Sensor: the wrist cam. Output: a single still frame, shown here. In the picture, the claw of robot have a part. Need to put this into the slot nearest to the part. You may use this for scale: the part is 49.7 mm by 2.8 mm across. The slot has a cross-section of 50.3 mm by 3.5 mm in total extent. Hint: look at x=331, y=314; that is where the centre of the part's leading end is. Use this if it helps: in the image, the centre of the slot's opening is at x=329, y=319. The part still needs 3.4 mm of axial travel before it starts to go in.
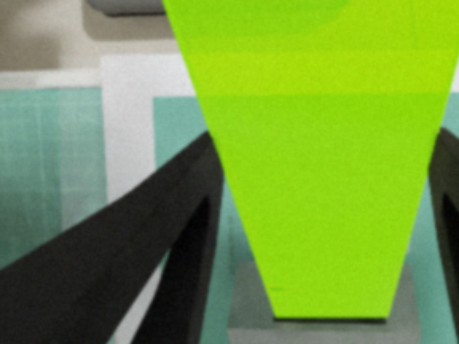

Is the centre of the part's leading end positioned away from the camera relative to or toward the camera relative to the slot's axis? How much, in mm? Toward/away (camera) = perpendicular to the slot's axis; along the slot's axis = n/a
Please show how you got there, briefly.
Leading end at x=331, y=314, slot at x=329, y=319
Gap along the axis ≈ 3.4 mm
Pushed straight in, it lands at x=331, y=318
Its miss has a component of 1.3 px away from the camera
Scale that way ≈ 2.26 px/mm
Offset = 1.3 / 2.26 = 0.6 mm
Answer: 0.6 mm away
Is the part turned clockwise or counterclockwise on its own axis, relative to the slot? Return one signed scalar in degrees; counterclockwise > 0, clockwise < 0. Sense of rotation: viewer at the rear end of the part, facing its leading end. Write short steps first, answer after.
Across its leading end, its midline runs from x=276, y=314 to x=387, y=314
Matched to the slot, that would run from x=276, y=313 to x=387, y=315
So it's rolled about 1° counterclockwise
Answer: 1
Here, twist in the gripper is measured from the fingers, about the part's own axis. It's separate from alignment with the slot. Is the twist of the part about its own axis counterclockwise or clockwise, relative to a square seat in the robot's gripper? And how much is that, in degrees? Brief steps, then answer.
Across its leading end, its midline runs from x=276, y=314 to x=387, y=314
Square in the fingers, that would run from x=276, y=314 to x=387, y=314
So it's rolled about 0°
Answer: 0 degrees
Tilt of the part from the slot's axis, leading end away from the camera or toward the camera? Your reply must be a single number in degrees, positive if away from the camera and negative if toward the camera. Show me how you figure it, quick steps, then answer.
If it were straight, the part would be seen about 27° from end-on
It's seen about 14° from end-on
Its rear end leans 27 - 14 = 13° toward the camera, so its leading end points away from the camera
Answer: 13
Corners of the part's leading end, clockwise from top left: x=276, y=310, x=386, y=310, x=387, y=317, x=276, y=317
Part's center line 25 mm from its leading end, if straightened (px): x=331, y=283
